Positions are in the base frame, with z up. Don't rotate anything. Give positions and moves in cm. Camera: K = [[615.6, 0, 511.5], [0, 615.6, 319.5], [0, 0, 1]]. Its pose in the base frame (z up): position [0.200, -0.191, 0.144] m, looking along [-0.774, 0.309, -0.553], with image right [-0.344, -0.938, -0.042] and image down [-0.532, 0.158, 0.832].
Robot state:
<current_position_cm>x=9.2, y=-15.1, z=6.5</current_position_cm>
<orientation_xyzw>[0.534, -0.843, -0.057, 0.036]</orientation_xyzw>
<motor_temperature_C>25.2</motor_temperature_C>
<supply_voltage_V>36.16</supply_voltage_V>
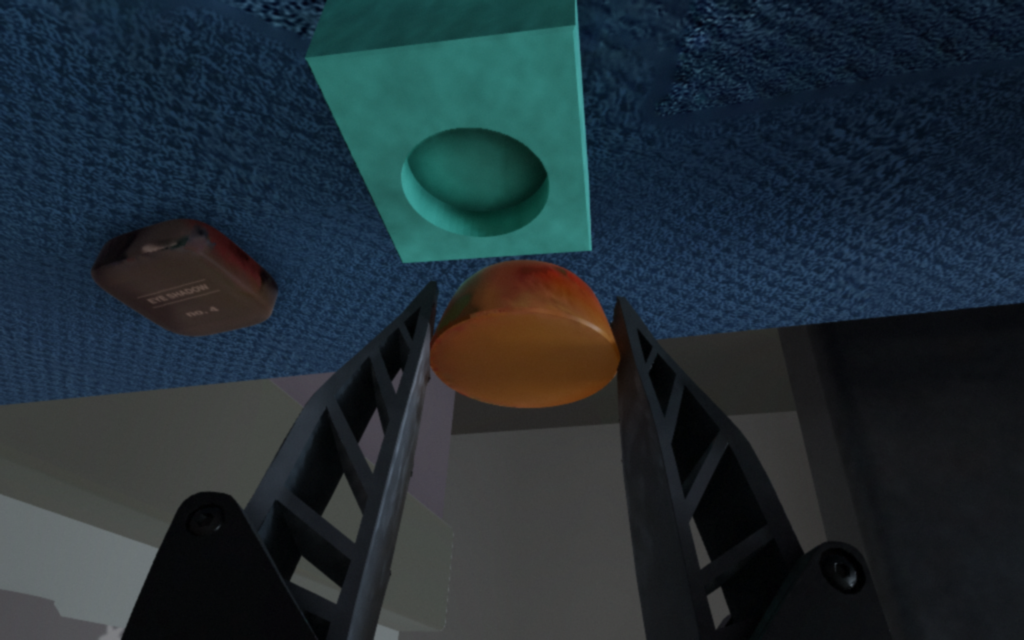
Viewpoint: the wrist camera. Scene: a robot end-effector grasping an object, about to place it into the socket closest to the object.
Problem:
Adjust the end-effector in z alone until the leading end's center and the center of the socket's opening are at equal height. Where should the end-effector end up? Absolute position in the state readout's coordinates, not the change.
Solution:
x=9.2, y=-15.1, z=2.8
